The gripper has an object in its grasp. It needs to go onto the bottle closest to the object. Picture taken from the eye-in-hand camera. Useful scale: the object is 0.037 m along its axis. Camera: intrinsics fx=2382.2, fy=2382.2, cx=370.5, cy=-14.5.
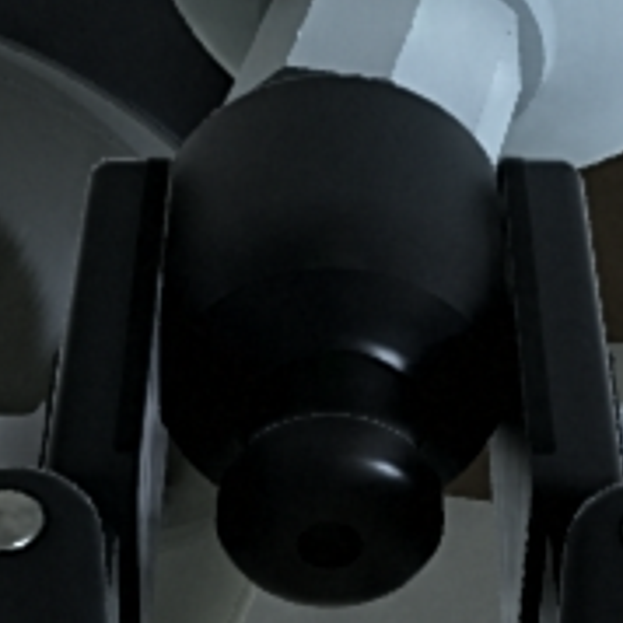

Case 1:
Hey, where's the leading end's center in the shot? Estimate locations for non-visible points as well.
[332, 208]
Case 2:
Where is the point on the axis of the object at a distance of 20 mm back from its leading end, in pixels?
[331, 377]
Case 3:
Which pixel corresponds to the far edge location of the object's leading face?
[291, 335]
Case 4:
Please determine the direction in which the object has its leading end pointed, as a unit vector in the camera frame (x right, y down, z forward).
[-0.01, -0.54, 0.84]
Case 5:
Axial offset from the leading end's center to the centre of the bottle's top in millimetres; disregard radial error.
4.8 mm
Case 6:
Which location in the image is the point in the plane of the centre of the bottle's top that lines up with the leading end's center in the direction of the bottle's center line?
[348, 166]
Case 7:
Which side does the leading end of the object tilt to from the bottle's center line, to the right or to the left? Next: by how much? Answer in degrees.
13° left
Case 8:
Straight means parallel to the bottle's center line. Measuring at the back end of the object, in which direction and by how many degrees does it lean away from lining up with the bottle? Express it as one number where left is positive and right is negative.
-13°
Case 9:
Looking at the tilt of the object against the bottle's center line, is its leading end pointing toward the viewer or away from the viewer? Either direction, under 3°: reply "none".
away
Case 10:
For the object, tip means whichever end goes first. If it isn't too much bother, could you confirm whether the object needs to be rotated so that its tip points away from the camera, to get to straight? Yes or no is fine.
No
